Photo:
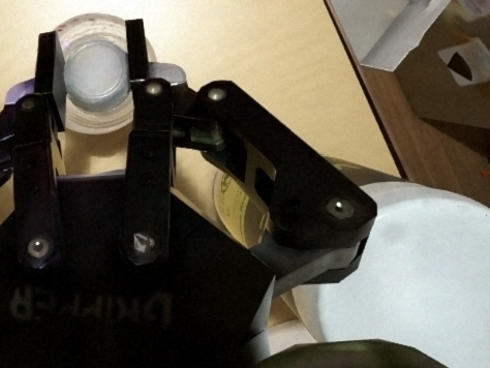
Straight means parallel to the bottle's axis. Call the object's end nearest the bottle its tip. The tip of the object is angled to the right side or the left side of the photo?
It is angled to the right side.
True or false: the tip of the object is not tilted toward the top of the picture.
True
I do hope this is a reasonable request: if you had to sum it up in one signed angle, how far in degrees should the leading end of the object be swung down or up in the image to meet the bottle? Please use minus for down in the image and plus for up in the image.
+15.3°
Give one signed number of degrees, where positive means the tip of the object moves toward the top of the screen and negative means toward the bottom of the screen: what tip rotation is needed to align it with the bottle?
15.3
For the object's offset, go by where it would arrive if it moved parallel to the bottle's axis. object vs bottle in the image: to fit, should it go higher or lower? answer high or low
high
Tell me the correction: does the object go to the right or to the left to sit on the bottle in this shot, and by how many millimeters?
To the left, 4.3 millimeters
